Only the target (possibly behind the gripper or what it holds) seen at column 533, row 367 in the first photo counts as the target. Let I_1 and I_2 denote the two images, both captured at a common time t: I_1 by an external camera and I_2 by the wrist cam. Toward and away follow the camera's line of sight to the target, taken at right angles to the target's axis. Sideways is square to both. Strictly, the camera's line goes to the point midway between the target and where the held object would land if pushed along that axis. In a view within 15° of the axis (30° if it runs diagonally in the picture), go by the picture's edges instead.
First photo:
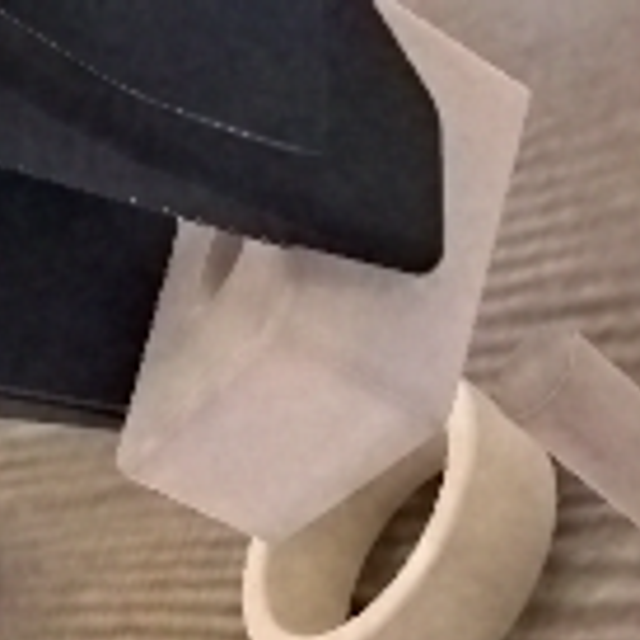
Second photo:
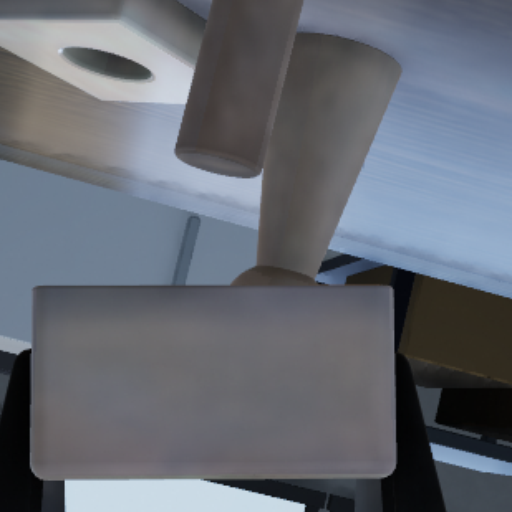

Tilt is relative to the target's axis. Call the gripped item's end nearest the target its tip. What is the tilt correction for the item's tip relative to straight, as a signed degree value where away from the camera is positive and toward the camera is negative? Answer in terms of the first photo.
+11°
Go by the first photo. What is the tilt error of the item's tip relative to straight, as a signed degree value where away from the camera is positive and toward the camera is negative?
-11°
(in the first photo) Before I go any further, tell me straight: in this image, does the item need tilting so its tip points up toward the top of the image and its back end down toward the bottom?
No
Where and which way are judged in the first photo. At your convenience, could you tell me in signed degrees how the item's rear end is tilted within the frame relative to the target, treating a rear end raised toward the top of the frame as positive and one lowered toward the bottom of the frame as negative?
-9°
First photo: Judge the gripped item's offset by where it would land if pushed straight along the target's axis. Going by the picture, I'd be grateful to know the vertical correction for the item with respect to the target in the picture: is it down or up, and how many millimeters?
Up, 5.1 mm
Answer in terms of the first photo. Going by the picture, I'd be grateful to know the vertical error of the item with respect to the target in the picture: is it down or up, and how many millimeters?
Down, 5.1 mm
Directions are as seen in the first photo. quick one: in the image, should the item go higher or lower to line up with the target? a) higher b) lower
a
